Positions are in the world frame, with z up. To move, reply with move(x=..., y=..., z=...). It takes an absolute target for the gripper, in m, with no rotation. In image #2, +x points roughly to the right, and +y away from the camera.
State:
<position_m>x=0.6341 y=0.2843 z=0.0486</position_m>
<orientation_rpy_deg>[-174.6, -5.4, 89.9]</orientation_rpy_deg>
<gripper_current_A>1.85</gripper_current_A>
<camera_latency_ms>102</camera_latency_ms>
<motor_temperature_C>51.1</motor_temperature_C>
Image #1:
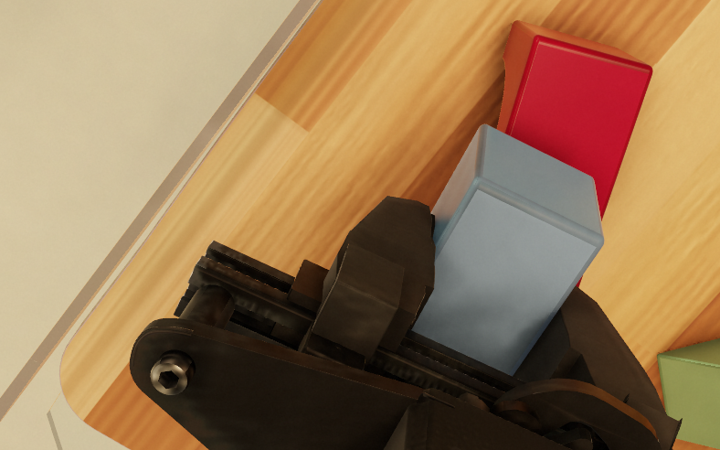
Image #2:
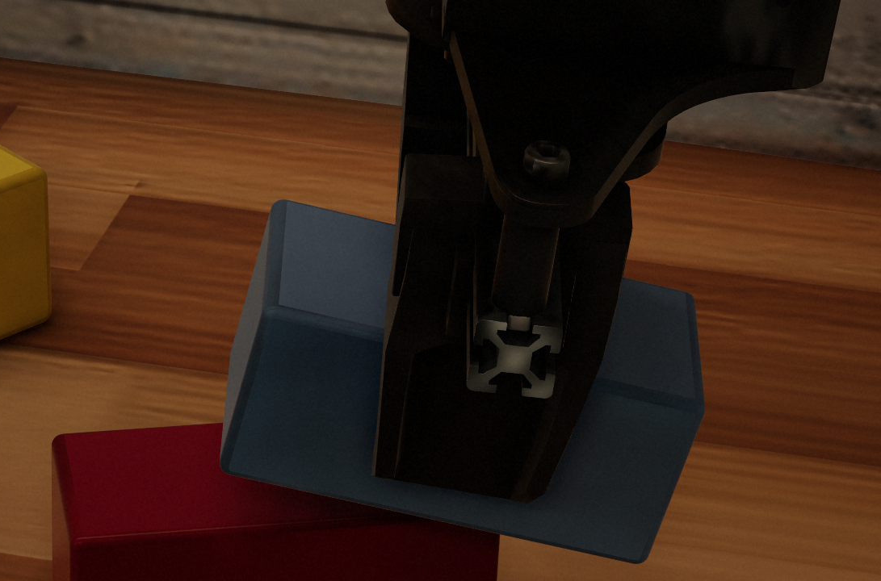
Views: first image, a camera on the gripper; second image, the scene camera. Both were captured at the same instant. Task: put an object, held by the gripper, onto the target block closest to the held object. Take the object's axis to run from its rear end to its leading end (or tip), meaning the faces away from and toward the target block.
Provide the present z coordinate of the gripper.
0.0486 m
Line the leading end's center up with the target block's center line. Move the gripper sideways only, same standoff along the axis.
move(x=0.6117, y=0.2956, z=0.0486)
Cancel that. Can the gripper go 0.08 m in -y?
move(x=0.6341, y=0.2043, z=0.0486)
